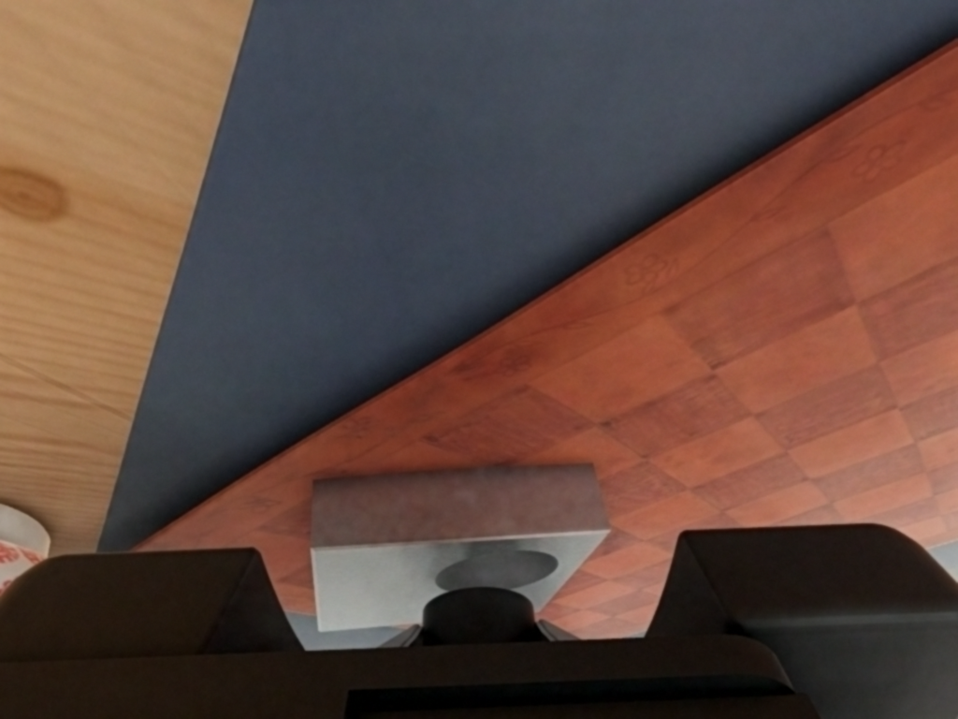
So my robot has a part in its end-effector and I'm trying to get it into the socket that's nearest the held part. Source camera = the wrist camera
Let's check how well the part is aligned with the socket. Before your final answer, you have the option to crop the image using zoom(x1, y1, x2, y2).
zoom(350, 449, 620, 719)
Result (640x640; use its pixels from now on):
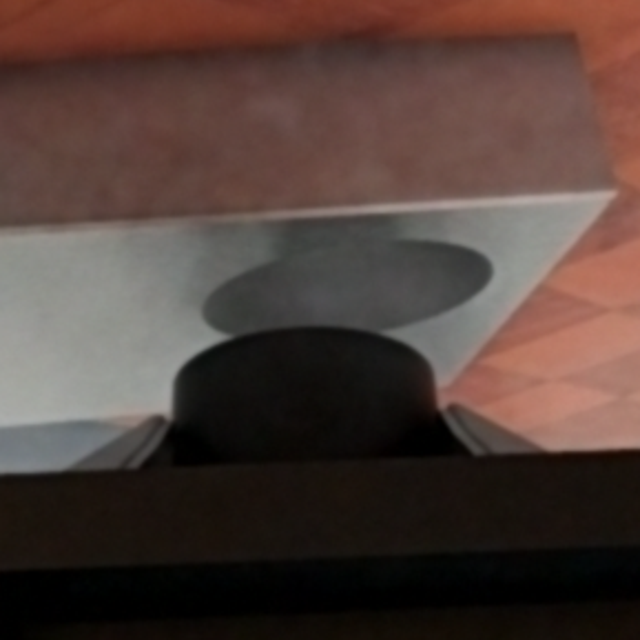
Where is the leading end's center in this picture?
(303, 383)
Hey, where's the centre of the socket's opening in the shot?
(348, 294)
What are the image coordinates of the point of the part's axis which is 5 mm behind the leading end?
(305, 429)
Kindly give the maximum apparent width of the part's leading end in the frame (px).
263 px
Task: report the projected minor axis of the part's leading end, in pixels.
110 px
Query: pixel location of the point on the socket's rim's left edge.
(202, 316)
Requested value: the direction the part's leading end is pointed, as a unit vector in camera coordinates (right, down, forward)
[-0.04, -0.70, 0.71]
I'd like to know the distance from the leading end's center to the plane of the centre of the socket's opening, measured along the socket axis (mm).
8.7 mm
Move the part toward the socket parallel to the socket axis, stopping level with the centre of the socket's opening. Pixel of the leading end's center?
(293, 303)
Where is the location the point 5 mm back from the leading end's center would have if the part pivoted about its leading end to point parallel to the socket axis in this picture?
(309, 431)
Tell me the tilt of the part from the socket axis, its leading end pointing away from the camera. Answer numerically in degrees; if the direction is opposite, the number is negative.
9
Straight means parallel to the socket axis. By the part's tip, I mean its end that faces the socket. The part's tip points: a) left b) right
b
